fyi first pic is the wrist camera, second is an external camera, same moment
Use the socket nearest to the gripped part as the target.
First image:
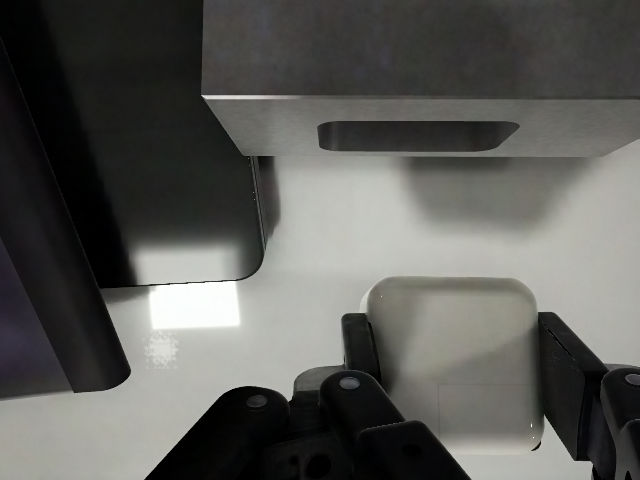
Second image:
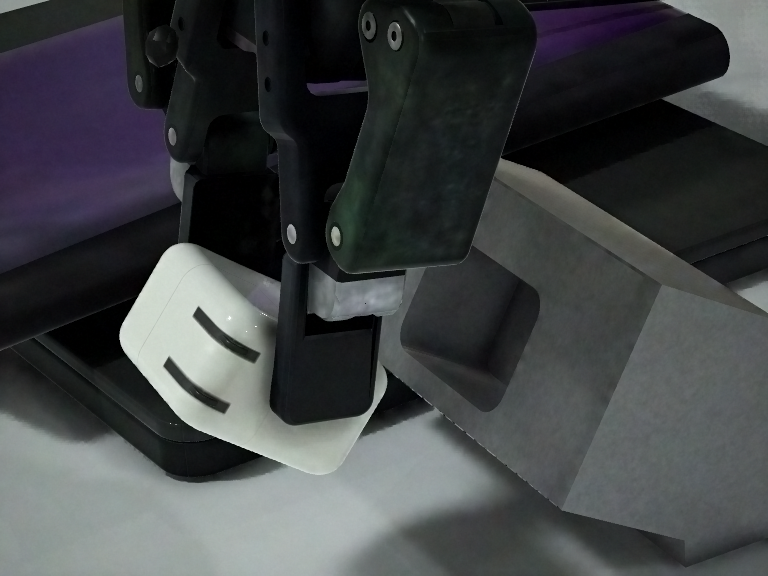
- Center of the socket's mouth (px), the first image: (412, 137)
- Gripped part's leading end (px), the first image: (443, 281)
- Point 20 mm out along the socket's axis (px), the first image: (412, 217)
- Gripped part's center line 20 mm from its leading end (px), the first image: (445, 353)
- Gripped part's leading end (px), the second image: (330, 390)
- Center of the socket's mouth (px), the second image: (467, 320)
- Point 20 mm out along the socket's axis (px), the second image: (399, 300)
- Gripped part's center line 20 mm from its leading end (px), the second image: (261, 362)
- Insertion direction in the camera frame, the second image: [0.79, 0.23, 0.56]
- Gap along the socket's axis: 35 mm
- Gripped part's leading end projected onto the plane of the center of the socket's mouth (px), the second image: (454, 423)
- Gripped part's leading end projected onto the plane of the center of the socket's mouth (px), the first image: (442, 156)

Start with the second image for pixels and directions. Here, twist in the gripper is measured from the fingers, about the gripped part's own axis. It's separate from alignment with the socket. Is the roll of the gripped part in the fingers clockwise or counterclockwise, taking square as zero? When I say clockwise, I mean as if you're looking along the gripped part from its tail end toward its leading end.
Clockwise

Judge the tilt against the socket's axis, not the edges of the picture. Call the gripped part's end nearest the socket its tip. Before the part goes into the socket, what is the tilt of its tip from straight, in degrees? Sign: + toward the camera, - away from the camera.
-2°

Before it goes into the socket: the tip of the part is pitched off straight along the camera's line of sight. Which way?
Away from the lens

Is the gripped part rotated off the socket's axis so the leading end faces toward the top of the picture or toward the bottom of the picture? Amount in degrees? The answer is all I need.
7° down

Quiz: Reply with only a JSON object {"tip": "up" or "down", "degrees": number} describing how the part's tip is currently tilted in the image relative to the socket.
{"tip": "down", "degrees": 7}

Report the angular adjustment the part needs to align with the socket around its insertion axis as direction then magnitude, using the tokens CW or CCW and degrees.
CCW 4

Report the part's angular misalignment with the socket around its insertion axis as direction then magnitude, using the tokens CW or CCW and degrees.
CW 4

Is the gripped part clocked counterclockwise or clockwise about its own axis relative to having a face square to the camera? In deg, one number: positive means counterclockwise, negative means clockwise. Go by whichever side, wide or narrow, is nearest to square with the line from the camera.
-14

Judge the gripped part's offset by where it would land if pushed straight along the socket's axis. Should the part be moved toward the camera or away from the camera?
away from the camera

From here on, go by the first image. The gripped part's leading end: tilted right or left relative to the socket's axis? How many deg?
1° left

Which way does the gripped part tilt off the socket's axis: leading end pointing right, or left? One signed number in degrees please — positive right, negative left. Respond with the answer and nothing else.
-1

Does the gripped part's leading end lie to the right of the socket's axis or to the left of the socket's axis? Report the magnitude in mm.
8 mm right

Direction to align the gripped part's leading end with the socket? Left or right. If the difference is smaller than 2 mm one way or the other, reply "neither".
Left
